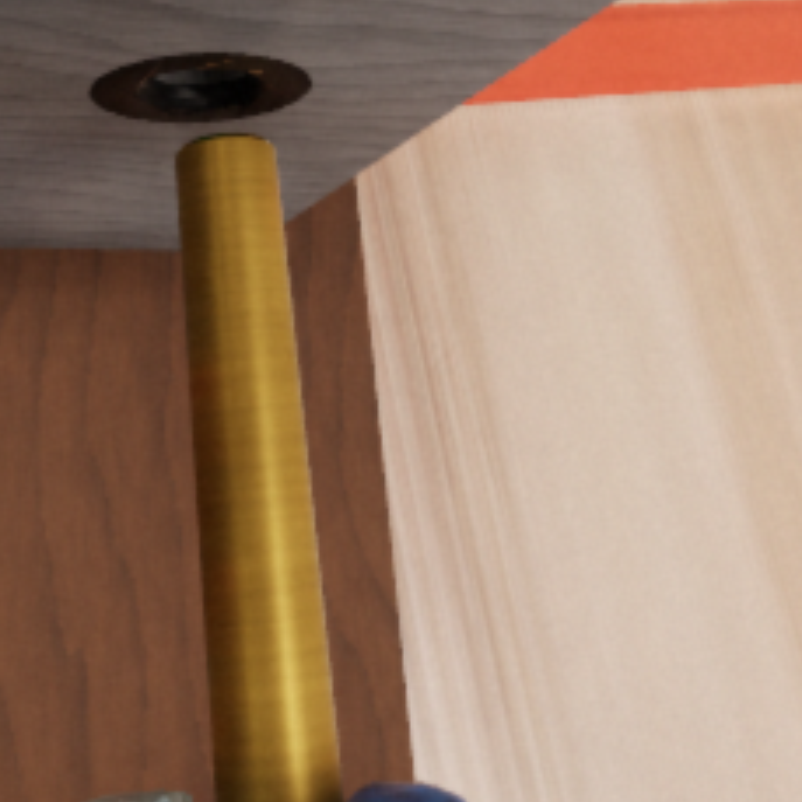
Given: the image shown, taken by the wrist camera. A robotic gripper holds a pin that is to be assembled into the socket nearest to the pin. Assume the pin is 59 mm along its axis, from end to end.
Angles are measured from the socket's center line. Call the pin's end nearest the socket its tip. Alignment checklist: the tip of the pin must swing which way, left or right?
right
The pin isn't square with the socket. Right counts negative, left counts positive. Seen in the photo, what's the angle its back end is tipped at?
-3°
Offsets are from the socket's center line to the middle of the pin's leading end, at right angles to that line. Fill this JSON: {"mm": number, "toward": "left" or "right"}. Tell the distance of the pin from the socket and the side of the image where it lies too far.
{"mm": 2, "toward": "right"}
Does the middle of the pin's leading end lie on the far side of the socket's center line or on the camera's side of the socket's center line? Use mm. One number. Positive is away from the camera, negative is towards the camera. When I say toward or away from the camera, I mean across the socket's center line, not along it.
0
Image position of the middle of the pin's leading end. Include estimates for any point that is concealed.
(224, 147)
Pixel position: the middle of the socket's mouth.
(201, 88)
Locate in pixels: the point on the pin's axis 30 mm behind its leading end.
(261, 585)
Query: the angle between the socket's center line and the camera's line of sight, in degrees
72°
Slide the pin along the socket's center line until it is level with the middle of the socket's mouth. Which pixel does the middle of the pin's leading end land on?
(222, 89)
